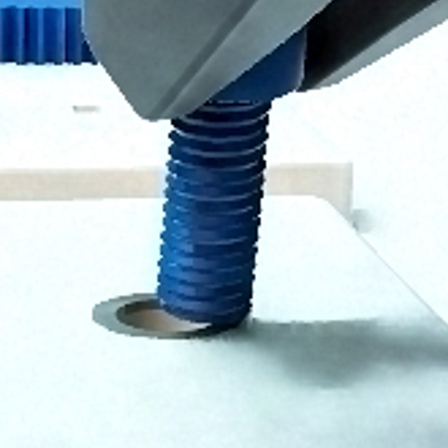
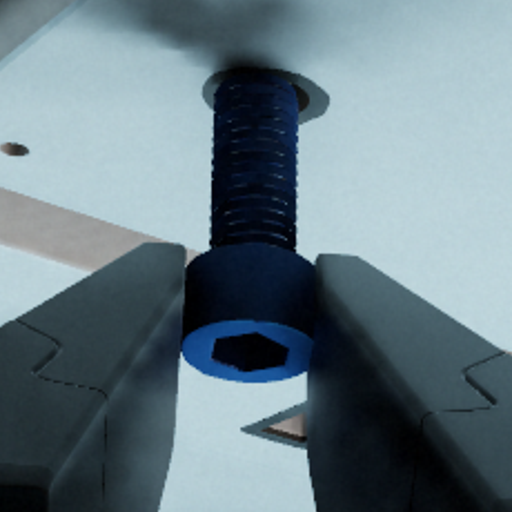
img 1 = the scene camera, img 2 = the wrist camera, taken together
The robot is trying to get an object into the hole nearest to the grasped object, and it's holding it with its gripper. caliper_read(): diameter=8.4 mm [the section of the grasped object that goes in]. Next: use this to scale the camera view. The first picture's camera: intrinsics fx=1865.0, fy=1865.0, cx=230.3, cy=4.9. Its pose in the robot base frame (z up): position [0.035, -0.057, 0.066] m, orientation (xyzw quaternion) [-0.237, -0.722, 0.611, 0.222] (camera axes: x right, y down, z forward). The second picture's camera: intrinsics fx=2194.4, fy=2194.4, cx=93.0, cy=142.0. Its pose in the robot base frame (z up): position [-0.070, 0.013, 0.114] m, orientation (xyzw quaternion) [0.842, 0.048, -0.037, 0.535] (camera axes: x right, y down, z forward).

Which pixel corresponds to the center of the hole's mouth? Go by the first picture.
x=166, y=315
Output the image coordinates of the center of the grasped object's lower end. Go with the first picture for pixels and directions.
x=203, y=303
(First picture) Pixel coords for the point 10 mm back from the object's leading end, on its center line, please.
x=211, y=193
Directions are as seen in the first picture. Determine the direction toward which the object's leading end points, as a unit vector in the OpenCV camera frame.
[-0.07, 0.96, 0.27]
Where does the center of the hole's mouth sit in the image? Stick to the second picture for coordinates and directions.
x=265, y=97
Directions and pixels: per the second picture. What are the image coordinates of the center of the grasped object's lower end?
x=256, y=95
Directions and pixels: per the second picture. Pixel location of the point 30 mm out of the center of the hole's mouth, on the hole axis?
x=239, y=382
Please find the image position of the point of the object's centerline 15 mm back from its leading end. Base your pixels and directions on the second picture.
x=252, y=229
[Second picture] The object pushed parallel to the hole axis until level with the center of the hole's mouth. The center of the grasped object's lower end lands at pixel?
x=258, y=79
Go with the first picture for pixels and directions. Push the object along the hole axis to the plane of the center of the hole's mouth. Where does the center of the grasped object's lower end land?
x=202, y=324
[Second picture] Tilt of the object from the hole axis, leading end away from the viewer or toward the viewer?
Away
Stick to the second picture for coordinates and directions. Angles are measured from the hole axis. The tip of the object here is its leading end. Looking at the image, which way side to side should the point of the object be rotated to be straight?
Right
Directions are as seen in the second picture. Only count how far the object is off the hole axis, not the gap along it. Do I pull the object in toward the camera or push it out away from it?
Push it out away from the camera, 3.8 mm.
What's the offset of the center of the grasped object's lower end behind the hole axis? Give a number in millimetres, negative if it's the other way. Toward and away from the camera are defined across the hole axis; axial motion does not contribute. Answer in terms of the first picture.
-2.3
